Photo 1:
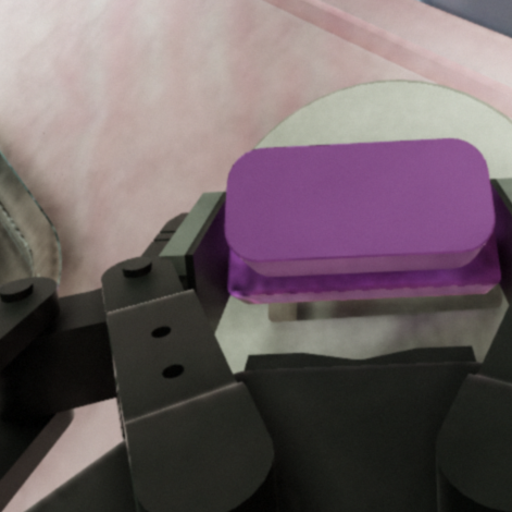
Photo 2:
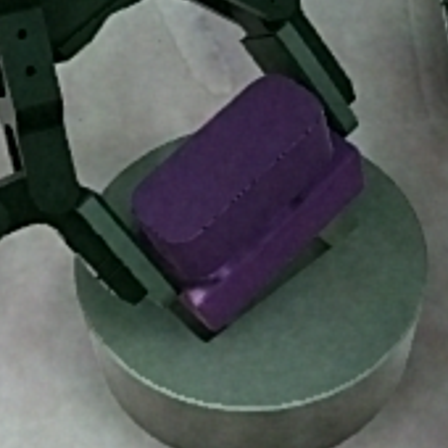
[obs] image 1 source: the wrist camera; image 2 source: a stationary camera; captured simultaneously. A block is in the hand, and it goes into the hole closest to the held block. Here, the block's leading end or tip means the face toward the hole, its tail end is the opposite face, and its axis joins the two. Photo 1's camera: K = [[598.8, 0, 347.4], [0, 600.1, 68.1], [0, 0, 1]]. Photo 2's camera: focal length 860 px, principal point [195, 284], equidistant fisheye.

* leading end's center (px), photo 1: [362, 236]
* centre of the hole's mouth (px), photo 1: [377, 252]
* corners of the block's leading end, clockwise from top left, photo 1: [247, 184], [473, 173], [490, 293], [241, 304]
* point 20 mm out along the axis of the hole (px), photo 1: [358, 235]
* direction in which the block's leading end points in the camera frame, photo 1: [0.05, 0.46, 0.89]
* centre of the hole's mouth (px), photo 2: [250, 249]
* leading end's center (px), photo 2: [257, 227]
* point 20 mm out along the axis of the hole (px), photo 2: [249, 207]
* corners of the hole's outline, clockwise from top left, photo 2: [135, 275], [289, 166], [362, 223], [205, 344]
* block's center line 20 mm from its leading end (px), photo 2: [242, 191]
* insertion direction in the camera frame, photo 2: [0.07, 0.57, 0.82]
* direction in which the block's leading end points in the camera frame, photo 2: [0.27, 0.44, 0.86]
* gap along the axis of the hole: 11.6 mm
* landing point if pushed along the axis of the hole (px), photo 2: [257, 251]
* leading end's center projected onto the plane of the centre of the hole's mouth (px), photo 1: [373, 245]
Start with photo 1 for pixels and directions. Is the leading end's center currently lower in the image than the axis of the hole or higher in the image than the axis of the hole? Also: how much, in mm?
1.9 mm higher
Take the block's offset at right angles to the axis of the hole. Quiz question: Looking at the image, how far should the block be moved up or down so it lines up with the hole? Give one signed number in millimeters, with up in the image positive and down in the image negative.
-1.9 mm
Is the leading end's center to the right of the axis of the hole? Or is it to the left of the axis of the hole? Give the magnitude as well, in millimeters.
1.1 mm left
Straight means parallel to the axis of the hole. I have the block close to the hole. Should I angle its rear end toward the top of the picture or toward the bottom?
Top
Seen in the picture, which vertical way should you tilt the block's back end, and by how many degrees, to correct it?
Up, 1.7°
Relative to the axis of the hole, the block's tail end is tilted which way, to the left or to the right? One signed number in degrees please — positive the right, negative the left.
13.5
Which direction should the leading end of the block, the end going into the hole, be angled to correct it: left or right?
right
